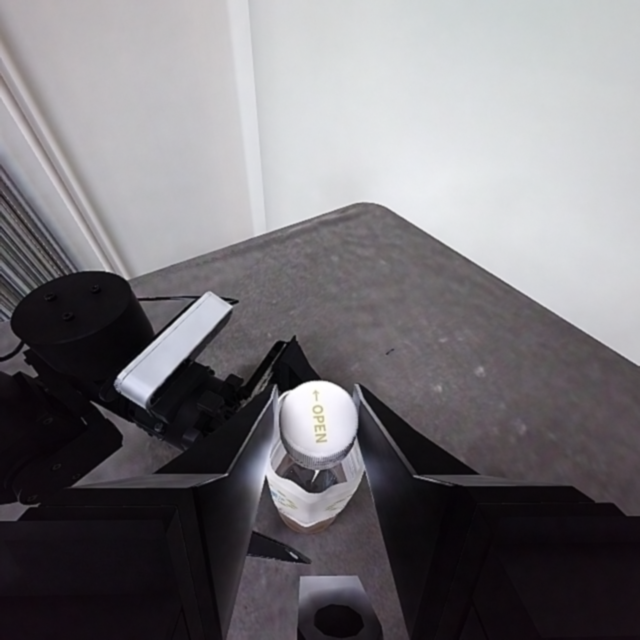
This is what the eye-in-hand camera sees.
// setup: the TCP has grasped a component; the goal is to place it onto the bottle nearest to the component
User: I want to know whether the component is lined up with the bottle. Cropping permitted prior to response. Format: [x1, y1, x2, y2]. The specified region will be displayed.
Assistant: [160, 350, 350, 540]
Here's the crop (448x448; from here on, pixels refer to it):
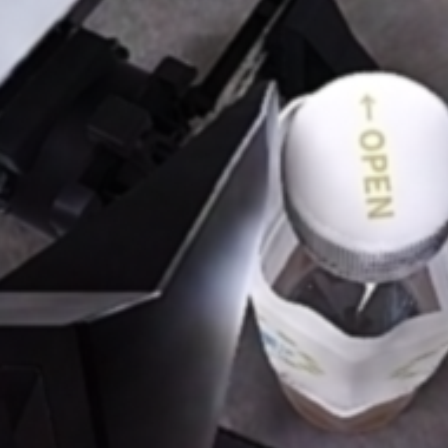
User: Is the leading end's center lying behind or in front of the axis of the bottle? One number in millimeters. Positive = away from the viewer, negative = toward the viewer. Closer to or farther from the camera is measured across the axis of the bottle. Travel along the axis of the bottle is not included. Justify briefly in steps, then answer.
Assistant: Leading end at (372,189), bottle at (379,128)
Gap along the axis ≈ 2.5 mm
Pushed straight on, it lands at (371,195)
Its miss has a component of 67.1 px toward the viewer
Scale that way ≈ 5.37 px/mm
Offset = 67.1 / 5.37 = 12.5 mm
=> -12.5
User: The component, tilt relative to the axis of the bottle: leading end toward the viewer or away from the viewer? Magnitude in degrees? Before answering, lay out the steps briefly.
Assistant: If it were straight, the component would be seen about 20° from end-on
It's seen about 21° from end-on
Its rear end leans 21 - 20 = 1° away from the viewer, so its leading end points toward the viewer
=> Toward, 1°
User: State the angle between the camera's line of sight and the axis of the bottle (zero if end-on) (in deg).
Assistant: 25°
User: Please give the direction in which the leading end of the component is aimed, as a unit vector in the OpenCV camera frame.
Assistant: [-0.04, 0.66, 0.75]
